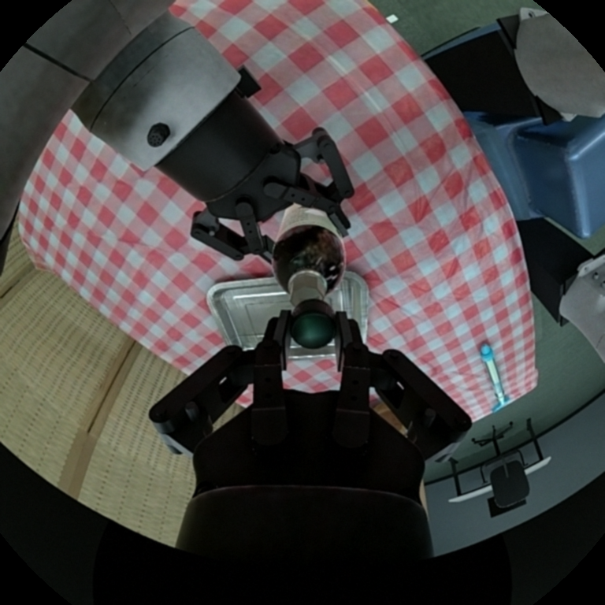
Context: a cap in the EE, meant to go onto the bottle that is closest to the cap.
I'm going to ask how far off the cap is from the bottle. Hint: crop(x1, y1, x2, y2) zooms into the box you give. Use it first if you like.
crop(240, 250, 340, 350)
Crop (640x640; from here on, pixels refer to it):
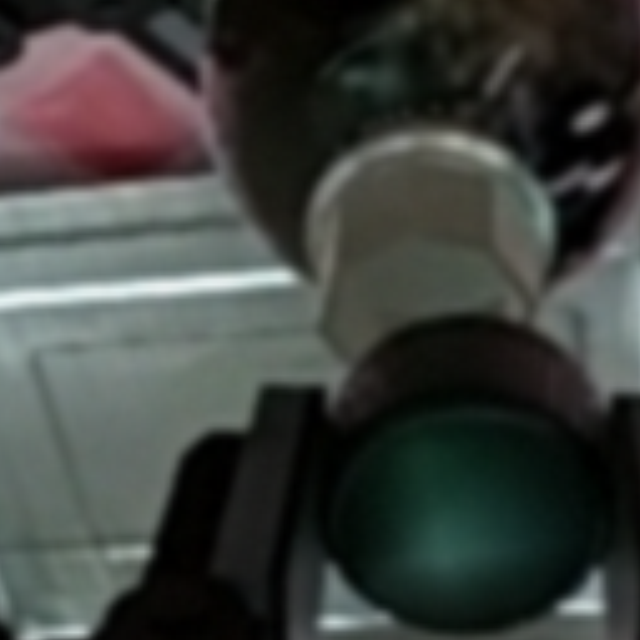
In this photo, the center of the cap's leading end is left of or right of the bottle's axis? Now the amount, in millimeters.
right, 4.7 mm
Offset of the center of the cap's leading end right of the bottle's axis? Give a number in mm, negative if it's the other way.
4.7
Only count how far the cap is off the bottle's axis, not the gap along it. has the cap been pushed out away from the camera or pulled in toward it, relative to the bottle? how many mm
pushed out away from the camera, 7.5 mm
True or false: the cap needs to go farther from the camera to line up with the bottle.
False
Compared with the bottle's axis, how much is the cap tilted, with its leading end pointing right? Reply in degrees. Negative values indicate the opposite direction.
1
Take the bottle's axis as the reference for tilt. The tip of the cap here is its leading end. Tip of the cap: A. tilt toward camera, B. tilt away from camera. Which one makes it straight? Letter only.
A
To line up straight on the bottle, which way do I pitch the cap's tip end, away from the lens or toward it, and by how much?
Toward the lens, 11°
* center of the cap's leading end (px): [468, 435]
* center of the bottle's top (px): [427, 318]
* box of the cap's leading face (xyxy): [330, 311, 607, 550]
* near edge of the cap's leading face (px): [472, 310]
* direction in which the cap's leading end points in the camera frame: [0.05, -0.46, 0.89]
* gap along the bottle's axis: 10.5 mm
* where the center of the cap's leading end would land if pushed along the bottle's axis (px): [469, 373]
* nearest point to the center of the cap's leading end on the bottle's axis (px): [424, 380]
